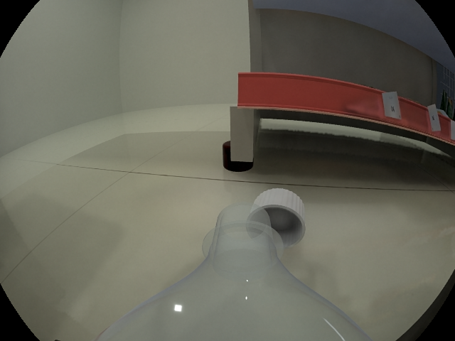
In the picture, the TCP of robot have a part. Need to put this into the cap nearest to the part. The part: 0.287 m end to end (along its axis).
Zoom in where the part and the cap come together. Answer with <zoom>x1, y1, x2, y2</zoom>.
<zoom>140, 141, 340, 341</zoom>
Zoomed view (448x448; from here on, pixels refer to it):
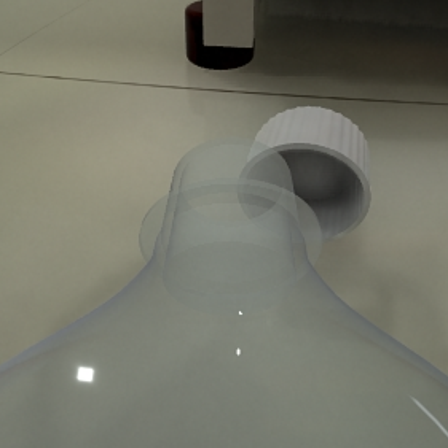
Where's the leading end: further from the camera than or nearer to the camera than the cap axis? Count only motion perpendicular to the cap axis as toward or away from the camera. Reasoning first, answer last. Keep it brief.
Leading end at [232, 186], cap at [302, 199]
Gap along the axis ≈ 4.9 mm
Pushed straight in, it lands at [238, 172]
Its miss has a component of 8.0 px nearer to the camera
Scale that way ≈ 3.39 px/mm
Offset = 8.0 / 3.39 = 2.4 mm
Final answer: nearer
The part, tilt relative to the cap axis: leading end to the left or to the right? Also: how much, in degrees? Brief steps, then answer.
Leading end at [232, 186]
30 mm back along its center line: [227, 308]
If it were straight, that would be at [177, 301]
The difference has a component of 49.5 px to the right
At about 6.45 px/mm, that's 49.5 / 6.45 = 7.7 mm
Its tail end leans asin(7.7 / 30) = 15° that way, so its leading end points to the left
Final answer: left, 15°
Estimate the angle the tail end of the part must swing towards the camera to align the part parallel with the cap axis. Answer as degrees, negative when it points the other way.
-3
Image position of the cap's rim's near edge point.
[320, 151]
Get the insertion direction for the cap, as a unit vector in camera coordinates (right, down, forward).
[0.34, -0.39, 0.85]
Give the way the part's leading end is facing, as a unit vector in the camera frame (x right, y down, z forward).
[0.09, -0.40, 0.91]
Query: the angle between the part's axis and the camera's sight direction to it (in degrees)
41°
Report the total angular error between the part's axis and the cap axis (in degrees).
15°
